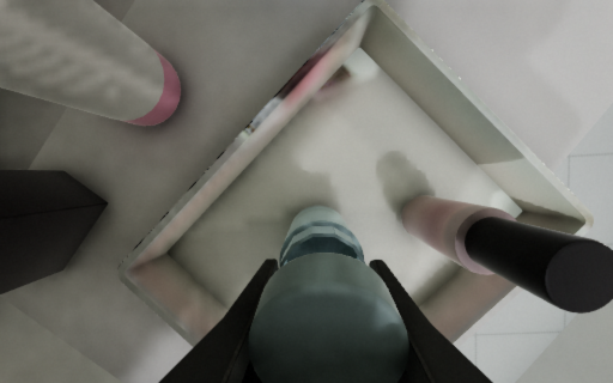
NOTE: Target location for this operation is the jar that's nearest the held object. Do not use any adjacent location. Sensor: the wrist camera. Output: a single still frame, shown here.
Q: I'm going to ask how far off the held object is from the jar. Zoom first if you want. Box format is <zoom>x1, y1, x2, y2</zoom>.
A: <zoom>190, 163, 410, 383</zoom>
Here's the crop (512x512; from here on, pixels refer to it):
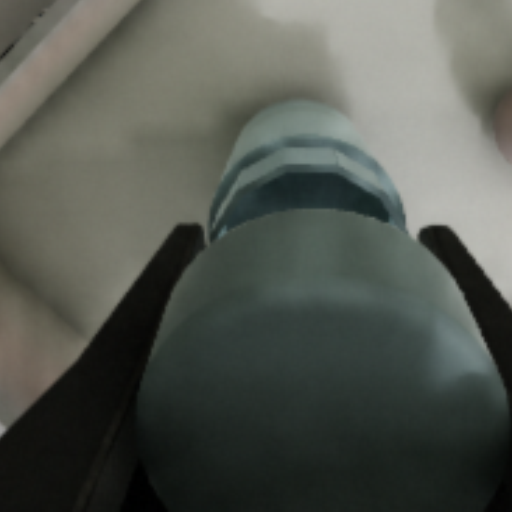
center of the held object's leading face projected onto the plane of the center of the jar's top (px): [308, 275]
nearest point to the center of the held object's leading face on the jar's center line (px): [316, 324]
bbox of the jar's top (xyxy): [208, 163, 412, 360]
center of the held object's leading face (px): [315, 339]
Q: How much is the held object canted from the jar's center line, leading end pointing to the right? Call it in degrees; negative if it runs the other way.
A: 2
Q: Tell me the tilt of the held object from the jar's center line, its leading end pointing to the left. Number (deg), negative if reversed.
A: -2
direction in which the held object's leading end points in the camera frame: [0.04, -0.25, 0.97]
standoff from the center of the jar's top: 19.2 mm
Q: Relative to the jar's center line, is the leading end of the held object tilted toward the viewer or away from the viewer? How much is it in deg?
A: 10° toward
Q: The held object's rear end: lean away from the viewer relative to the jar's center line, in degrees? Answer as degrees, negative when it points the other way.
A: 10
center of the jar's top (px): [310, 263]
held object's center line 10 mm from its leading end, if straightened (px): [320, 388]
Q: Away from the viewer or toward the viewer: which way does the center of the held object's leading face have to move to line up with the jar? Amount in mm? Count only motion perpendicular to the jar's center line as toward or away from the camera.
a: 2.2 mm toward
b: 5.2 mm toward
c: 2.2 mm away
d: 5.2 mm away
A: a
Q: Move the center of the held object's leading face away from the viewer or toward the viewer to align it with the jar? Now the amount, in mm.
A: 2.2 mm toward
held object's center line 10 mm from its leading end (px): [318, 401]
